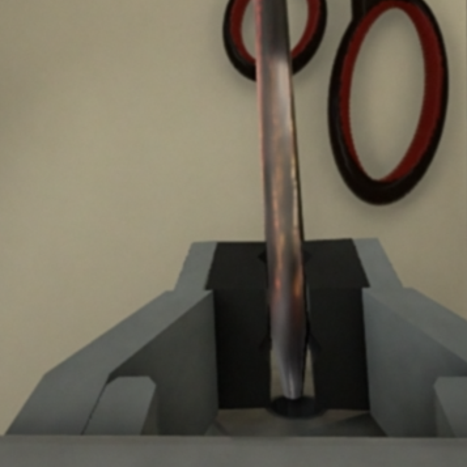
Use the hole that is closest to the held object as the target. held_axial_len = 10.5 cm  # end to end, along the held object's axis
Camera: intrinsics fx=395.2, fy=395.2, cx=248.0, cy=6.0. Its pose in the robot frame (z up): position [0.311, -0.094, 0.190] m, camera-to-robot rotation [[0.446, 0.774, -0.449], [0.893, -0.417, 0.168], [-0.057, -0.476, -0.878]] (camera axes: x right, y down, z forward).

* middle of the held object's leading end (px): [293, 393]
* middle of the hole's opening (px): [295, 406]
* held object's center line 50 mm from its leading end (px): [275, 103]
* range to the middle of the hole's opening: 9.8 cm
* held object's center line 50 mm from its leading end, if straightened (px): [276, 109]
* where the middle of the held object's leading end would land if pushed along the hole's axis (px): [294, 405]
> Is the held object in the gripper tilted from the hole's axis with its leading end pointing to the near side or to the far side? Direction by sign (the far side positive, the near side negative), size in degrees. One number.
8
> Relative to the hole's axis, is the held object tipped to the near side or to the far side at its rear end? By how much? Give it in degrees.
near side, 8°
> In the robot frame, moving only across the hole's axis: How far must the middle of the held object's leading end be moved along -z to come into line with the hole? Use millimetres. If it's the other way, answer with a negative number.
-0.4
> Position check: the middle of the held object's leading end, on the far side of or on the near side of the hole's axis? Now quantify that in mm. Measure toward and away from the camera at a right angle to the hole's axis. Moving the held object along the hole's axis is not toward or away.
far side, 0.4 mm
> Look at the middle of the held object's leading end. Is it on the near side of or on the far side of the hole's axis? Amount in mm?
far side, 0.4 mm
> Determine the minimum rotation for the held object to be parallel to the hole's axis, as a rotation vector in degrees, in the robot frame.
[-3, -7, 0]
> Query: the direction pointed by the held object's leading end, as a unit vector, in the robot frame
[0.90, -0.41, -0.13]
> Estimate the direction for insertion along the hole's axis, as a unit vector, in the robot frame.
[0.91, -0.42, 0.00]
